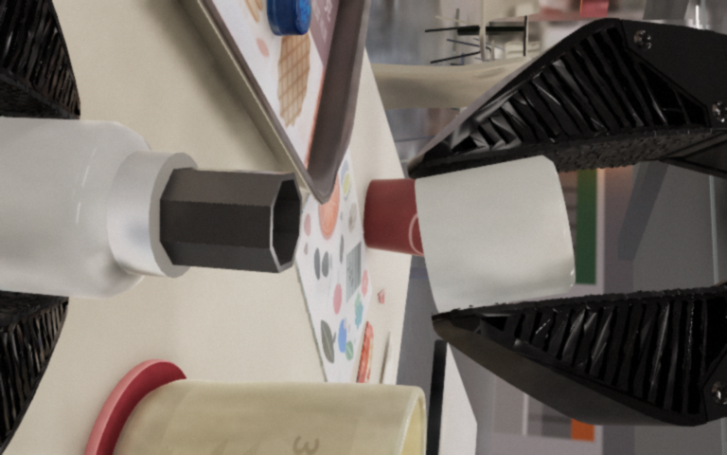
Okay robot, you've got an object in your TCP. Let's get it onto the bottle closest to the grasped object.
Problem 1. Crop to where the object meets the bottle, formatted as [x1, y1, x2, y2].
[150, 0, 570, 420]
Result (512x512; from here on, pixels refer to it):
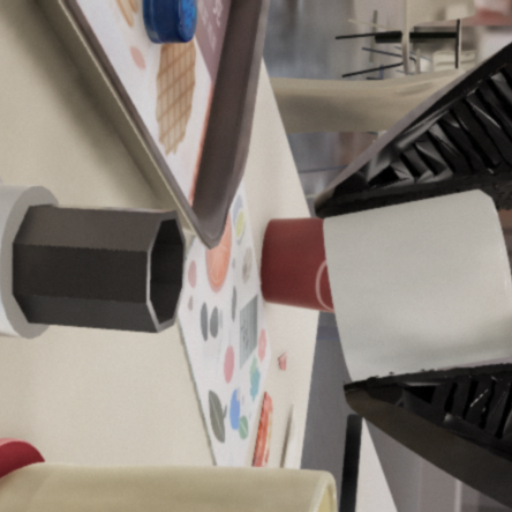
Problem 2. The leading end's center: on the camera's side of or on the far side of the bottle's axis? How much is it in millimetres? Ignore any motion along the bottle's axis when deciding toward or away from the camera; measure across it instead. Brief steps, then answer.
Leading end at (339, 299), bottle at (167, 271)
Gap along the axis ≈ 30.0 mm
Pushed straight on, it lands at (165, 287)
Its miss has a component of 0.9 px towards the camera
Scale that way ≈ 1.87 px/mm
Offset = 0.9 / 1.87 = 0.5 mm
Final answer: camera's side, 0.5 mm
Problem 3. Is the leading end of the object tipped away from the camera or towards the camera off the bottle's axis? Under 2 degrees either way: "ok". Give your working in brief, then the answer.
If it were straight, the object would be seen about 82° from end-on
It's seen about 85° from end-on
Its tail end leans 85 - 82 = 3° away from the camera, so its leading end points towards the camera
Final answer: towards
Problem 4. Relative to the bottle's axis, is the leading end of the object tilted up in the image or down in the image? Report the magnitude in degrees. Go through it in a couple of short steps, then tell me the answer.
Leading end at (339, 299)
20 mm back along its center line: (462, 278)
If it were straight, that would be at (464, 308)
The difference has a component of 29.9 px up in the image
At about 6.28 px/mm, that's 29.9 / 6.28 = 4.8 mm
Its tail end leans asin(4.8 / 20) = 14° that way, so its leading end points down in the image
Final answer: down, 14 degrees
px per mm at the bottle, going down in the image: 5.9
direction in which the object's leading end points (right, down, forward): [-0.97, 0.18, 0.15]
